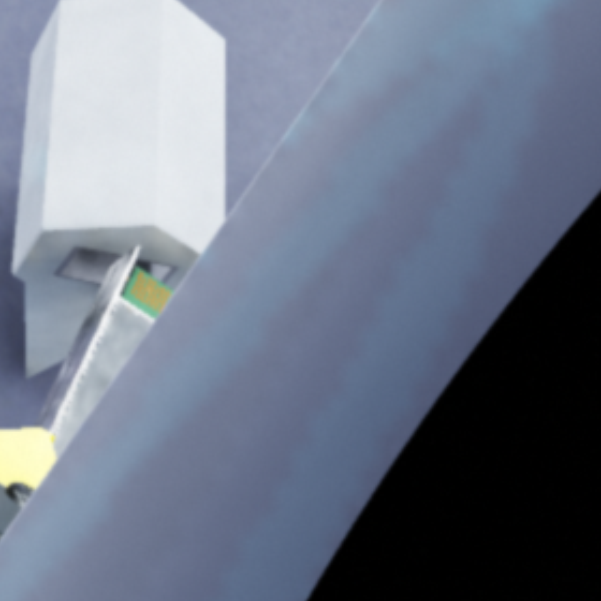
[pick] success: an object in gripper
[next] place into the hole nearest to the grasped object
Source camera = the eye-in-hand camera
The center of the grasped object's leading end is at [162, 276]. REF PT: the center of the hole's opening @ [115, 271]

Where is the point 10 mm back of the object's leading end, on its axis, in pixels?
[138, 329]

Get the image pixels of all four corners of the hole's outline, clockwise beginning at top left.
[79, 248], [173, 267], [149, 292], [59, 275]

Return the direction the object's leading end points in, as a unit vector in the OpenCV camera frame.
[0.38, -0.75, 0.55]

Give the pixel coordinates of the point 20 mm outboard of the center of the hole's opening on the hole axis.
[109, 394]

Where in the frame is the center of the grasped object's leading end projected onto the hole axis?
[114, 291]

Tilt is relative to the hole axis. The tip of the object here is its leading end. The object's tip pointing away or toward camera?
away

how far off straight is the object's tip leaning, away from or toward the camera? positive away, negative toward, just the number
+10°

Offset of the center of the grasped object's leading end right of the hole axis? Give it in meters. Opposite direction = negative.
+0.0070

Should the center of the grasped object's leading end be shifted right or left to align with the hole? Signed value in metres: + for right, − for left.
-0.0070

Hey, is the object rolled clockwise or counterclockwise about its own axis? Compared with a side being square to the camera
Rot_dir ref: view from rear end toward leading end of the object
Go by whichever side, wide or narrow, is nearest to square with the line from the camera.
clockwise

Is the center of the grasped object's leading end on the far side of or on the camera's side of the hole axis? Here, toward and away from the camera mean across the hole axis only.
camera's side

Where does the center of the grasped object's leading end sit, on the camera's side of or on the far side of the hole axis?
camera's side

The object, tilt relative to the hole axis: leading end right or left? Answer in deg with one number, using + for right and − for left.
+18

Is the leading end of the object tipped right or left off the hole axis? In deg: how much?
18 degrees right

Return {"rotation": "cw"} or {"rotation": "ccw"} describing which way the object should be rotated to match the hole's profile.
{"rotation": "ccw"}

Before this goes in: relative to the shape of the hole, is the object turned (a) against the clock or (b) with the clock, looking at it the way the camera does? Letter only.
b
